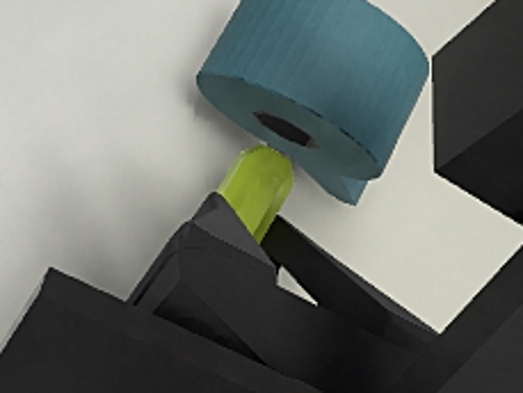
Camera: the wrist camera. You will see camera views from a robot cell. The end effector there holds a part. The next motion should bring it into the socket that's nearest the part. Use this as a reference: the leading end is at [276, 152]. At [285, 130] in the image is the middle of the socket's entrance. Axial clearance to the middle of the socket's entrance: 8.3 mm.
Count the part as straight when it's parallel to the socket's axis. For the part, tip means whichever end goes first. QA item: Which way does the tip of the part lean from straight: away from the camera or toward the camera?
The tip leans 14° toward the camera.

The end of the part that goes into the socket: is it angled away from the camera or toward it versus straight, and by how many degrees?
Toward the camera, 14°

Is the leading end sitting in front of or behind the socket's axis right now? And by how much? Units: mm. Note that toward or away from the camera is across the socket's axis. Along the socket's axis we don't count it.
Hard to tell from this view: probably between 7.0 mm in front and 6.0 mm behind. A closer look or another angle would help.

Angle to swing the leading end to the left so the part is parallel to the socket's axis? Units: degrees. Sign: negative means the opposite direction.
2

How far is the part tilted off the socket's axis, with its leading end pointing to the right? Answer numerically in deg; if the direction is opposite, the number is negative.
2

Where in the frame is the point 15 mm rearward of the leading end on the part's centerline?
[251, 194]

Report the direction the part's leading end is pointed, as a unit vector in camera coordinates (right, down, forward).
[0.51, -0.86, 0.01]

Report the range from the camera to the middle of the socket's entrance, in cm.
20.2 cm

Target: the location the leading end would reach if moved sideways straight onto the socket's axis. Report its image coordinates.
[273, 152]

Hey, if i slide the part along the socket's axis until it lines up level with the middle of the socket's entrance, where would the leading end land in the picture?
[288, 128]
